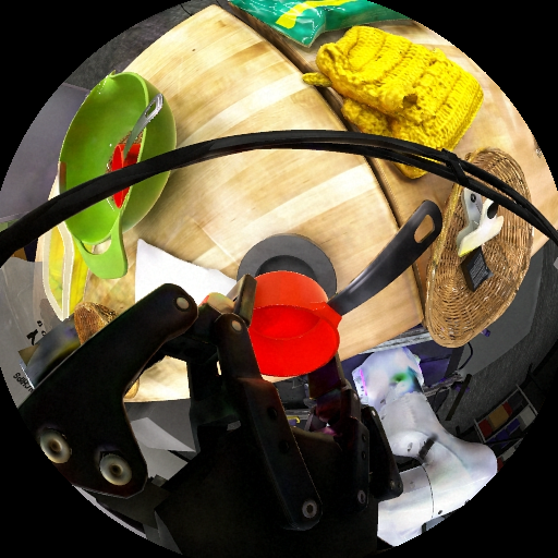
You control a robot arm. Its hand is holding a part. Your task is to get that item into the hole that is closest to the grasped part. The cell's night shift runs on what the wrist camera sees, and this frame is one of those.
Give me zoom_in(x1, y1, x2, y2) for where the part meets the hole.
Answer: zoom_in(170, 210, 390, 430)
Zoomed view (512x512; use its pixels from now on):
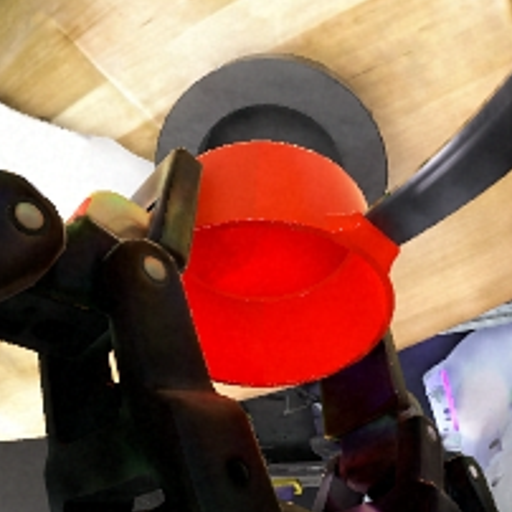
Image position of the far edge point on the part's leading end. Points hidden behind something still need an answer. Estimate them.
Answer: (236, 298)
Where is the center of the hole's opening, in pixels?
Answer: (268, 178)
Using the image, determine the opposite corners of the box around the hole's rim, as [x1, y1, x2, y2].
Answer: [194, 104, 344, 244]
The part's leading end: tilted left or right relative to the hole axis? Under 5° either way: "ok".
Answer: left
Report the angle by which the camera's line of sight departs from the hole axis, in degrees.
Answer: 23.1°
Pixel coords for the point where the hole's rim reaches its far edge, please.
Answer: (249, 241)
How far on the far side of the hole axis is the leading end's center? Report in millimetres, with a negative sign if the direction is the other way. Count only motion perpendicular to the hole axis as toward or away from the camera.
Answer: -14
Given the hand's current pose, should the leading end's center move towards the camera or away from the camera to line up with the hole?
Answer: away
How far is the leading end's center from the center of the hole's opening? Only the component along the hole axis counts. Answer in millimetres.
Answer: Hard to tell at this size: roughly 62 to 83 mm. A closer look would help.
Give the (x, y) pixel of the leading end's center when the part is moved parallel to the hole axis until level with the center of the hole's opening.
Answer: (283, 151)
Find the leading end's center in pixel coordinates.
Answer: (261, 231)
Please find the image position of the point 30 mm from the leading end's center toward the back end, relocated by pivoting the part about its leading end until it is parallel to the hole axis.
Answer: (242, 295)
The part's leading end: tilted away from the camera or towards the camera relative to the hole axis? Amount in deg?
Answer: towards, 10.7°
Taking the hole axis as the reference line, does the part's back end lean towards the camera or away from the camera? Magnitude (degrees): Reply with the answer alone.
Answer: away, 10.7°
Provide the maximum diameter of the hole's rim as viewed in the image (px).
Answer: 151 px
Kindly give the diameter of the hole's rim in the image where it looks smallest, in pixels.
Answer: 139 px
